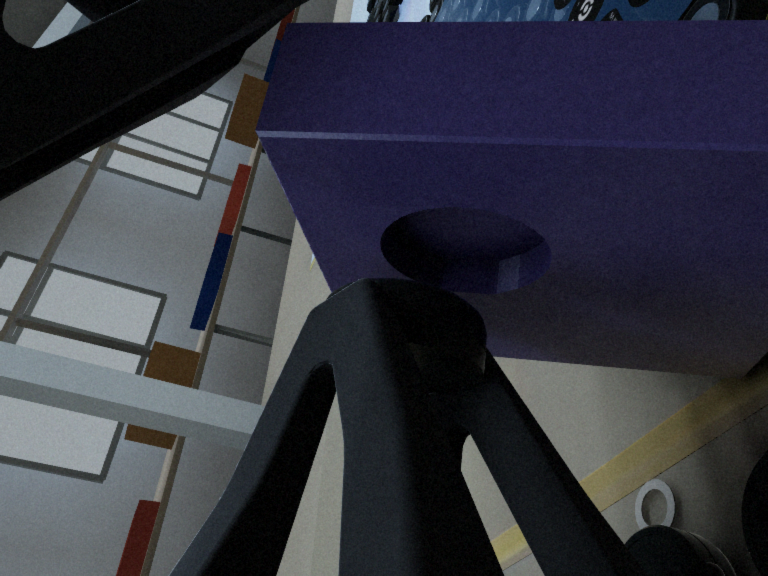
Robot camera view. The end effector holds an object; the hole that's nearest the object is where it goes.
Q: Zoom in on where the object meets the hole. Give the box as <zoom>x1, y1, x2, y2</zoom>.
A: <zoom>280, 40, 740, 500</zoom>
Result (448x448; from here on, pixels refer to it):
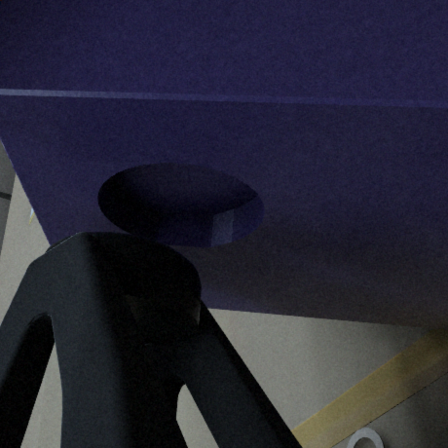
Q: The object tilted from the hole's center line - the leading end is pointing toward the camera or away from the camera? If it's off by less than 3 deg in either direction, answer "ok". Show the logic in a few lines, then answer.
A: If it were straight, the object would be seen about 65° from end-on
It's seen about 66° from end-on
Its rear end leans 66 - 65 = 1° away from the camera, so its leading end points toward the camera
Answer: ok
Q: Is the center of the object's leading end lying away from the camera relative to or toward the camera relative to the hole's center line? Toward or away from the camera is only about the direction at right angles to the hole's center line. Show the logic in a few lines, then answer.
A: Leading end at (123, 256), hole at (179, 210)
Gap along the axis ≈ 9.9 mm
Pushed straight in, it lands at (130, 210)
Its miss has a component of 6.3 px away from the camera
Scale that way ≈ 2.58 px/mm
Offset = 6.3 / 2.58 = 2.4 mm
Answer: away
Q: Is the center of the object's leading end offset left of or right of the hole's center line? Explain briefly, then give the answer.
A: Leading end at (123, 256), hole at (179, 210)
Gap along the axis ≈ 9.9 mm
Pushed straight in, it lands at (130, 210)
Its miss has a component of 48.9 px left
Scale that way ≈ 5.32 px/mm
Offset = 48.9 / 5.32 = 9.2 mm
Answer: left
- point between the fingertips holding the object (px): (118, 277)
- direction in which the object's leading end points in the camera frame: [0.16, -0.89, 0.42]
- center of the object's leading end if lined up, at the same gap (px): (174, 258)
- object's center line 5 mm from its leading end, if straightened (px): (119, 281)
